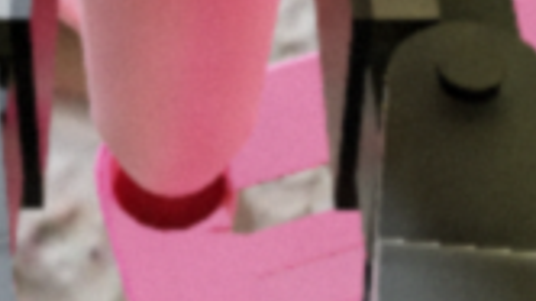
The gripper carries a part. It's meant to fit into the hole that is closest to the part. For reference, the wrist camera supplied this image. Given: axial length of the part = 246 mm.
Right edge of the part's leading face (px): (230, 141)

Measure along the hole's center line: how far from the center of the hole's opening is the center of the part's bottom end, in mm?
Can't tell exactly when looking along the axis: probably 22 to 56 mm. A look from the side would help.
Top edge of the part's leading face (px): (173, 86)

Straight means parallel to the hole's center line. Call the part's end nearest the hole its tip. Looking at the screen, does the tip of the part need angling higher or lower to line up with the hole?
Higher
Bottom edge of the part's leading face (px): (173, 196)

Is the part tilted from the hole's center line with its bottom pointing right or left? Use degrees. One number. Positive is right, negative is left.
-1
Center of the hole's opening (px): (169, 171)

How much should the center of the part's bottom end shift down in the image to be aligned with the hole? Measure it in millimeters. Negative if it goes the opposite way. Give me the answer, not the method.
-2

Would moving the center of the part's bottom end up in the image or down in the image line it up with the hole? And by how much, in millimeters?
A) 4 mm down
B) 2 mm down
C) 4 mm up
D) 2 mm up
D
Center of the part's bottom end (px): (173, 141)
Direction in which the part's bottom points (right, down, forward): [-0.02, 0.25, 0.97]
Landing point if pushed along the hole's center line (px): (174, 180)
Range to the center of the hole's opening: 33.3 cm
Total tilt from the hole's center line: 2°
